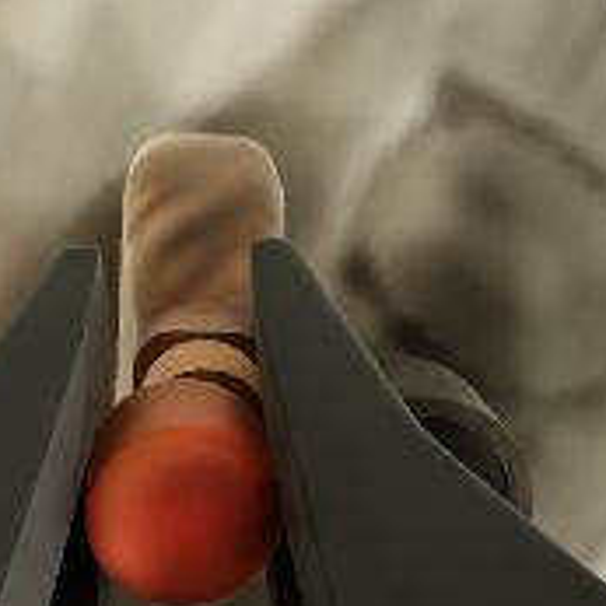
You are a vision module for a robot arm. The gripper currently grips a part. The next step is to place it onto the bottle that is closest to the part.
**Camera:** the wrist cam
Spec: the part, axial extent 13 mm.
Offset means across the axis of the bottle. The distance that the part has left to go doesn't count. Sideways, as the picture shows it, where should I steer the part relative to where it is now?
Further right
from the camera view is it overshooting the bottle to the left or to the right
to the left
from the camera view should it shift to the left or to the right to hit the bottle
to the right
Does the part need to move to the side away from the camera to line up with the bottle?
No
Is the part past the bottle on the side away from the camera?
Yes
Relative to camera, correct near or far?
Near
